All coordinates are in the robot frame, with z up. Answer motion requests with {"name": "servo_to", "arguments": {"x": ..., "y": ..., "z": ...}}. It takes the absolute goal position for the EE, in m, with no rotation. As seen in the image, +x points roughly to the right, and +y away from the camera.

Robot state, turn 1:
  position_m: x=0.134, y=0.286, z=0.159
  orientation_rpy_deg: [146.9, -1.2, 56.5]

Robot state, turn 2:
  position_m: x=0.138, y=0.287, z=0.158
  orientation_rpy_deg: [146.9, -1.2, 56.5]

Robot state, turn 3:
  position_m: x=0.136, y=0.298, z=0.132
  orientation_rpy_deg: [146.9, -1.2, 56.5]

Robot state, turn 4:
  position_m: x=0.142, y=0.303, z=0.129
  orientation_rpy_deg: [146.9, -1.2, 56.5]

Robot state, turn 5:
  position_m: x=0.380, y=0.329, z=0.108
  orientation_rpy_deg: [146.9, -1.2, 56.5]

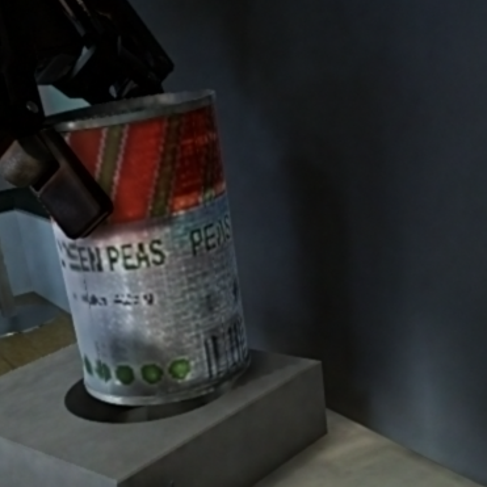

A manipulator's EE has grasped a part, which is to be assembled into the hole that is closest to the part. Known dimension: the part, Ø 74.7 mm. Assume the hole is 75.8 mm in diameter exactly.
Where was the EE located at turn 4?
x=0.142, y=0.303, z=0.129

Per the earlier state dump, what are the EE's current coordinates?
x=0.380, y=0.329, z=0.108
